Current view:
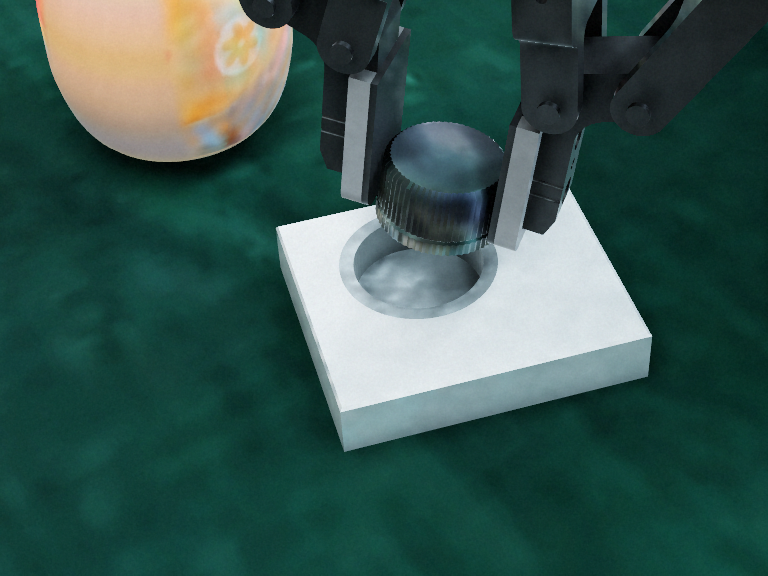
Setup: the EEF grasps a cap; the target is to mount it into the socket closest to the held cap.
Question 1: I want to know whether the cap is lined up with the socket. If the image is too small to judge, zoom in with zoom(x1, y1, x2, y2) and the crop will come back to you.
zoom(260, 90, 550, 380)
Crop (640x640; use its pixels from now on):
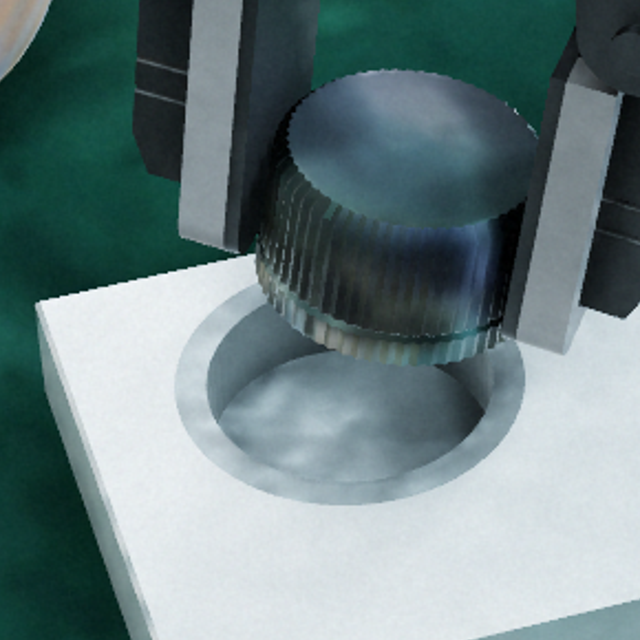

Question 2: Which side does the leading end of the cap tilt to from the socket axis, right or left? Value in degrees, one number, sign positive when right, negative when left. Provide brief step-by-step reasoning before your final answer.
Leading end at (394, 273)
10 mm back along its center line: (406, 199)
If it were straight, that would be at (392, 202)
The difference has a component of 14.1 px right
At about 9.59 px/mm, that's 14.1 / 9.59 = 1.5 mm
Its tail end leans asin(1.5 / 10) = 9° that way, so its leading end points left
So: -9

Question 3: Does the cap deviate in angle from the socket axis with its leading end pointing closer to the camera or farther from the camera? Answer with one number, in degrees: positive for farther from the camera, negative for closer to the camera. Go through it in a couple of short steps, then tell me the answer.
Leading end at (394, 273)
10 mm back along its center line: (406, 199)
If it were straight, that would be at (392, 202)
The difference has a component of 2.8 px farther from the camera
At about 6.31 px/mm, that's 2.8 / 6.31 = 0.4 mm
Its tail end leans asin(0.4 / 10) = 2° that way, so its leading end points closer to the camera
So: -2

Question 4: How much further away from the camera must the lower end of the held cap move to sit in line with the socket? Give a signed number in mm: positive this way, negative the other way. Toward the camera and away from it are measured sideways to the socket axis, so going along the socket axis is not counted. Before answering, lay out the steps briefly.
Leading end at (394, 273), socket at (349, 379)
Gap along the axis ≈ 9.8 mm
Pushed straight in, it lands at (396, 340)
Its miss has a component of 37.1 px farther from the camera
Scale that way ≈ 6.41 px/mm
Offset = 37.1 / 6.41 = 5.8 mm
So: -5.8

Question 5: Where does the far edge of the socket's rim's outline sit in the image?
(346, 282)

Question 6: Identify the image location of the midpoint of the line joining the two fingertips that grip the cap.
(404, 199)

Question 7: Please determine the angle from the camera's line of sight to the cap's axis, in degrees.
51°

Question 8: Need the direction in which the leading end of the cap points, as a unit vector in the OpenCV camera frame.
[-0.10, 0.74, 0.67]

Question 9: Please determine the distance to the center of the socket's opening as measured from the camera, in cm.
38.1 cm

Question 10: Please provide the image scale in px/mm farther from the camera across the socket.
6.5
